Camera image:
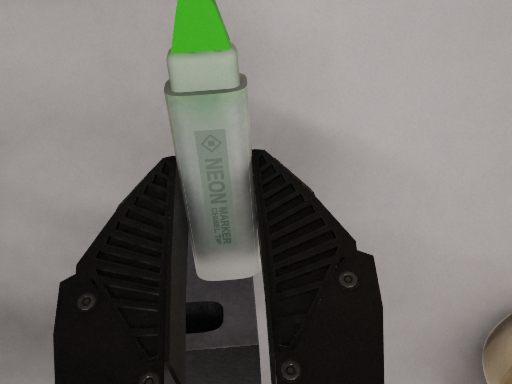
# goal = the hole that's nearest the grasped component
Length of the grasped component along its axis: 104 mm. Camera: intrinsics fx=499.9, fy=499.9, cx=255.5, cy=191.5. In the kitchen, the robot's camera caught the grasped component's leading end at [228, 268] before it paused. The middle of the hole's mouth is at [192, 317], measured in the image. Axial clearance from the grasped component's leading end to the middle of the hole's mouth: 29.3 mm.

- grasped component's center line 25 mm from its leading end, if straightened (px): [223, 217]
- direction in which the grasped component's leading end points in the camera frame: [0.06, 0.80, 0.60]
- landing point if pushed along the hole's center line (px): [233, 319]

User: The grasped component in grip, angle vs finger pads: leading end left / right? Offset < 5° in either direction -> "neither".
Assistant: neither

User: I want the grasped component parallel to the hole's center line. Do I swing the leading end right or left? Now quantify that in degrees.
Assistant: 1° left
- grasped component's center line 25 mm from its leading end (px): [222, 217]

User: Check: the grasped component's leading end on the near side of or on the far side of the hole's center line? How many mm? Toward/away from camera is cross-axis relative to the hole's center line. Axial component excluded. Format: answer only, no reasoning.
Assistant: 4.9 mm to the near side

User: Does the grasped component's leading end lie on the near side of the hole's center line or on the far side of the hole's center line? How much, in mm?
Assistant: 4.9 mm to the near side
